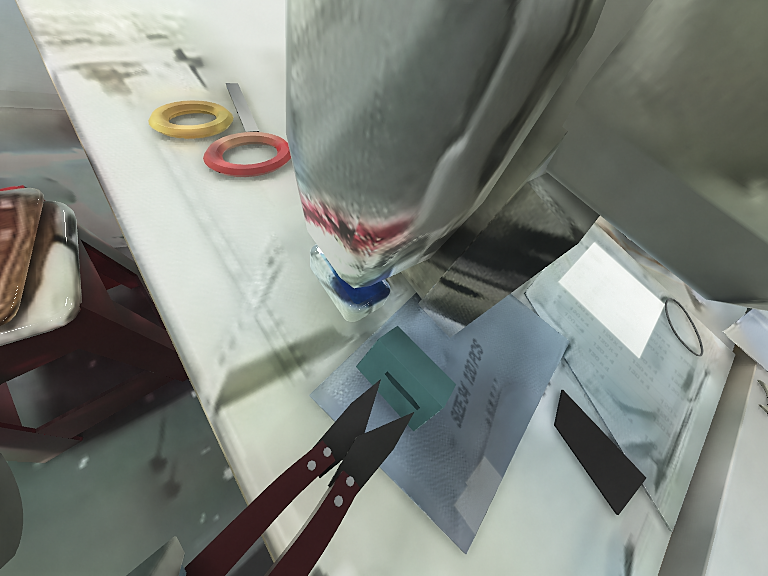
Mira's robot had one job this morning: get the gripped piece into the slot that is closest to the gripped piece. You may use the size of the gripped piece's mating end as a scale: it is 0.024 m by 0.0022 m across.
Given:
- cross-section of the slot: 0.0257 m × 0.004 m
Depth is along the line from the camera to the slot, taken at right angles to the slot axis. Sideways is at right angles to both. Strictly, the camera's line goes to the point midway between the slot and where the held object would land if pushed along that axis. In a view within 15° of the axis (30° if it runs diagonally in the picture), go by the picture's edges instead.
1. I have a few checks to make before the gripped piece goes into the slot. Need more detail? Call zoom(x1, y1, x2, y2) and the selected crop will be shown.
zoom(200, 296, 480, 576)
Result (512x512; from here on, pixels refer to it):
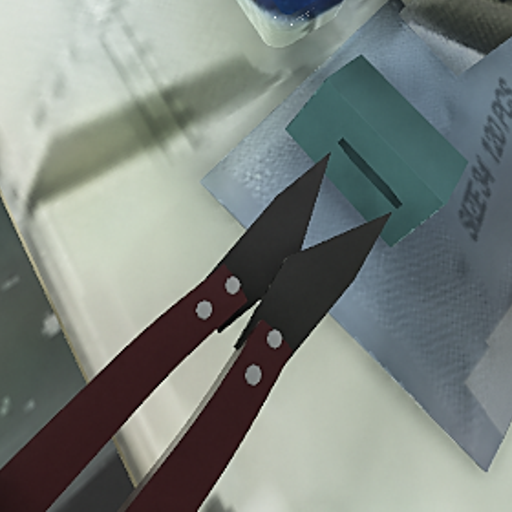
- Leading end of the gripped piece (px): [359, 181]
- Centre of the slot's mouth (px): [369, 172]
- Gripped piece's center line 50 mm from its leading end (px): [226, 340]
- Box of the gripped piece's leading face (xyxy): [328, 151, 393, 213]
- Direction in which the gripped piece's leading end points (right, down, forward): [0.54, -0.27, 0.80]
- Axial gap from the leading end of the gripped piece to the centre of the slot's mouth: 13 mm
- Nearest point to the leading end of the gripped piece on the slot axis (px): [348, 197]
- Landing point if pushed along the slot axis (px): [379, 158]
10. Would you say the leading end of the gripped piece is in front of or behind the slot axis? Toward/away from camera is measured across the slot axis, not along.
In front
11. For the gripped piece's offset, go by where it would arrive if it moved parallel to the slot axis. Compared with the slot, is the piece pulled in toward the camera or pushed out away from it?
Pulled in
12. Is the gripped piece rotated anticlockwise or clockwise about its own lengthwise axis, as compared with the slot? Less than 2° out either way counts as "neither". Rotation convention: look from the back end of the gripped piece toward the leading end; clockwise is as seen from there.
Anticlockwise
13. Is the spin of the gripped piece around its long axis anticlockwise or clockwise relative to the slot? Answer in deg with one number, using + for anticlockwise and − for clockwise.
5
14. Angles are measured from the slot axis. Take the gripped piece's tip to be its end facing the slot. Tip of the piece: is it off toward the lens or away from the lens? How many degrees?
Toward the lens, 5°
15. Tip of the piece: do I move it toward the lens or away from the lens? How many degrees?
Away from the lens, 5°
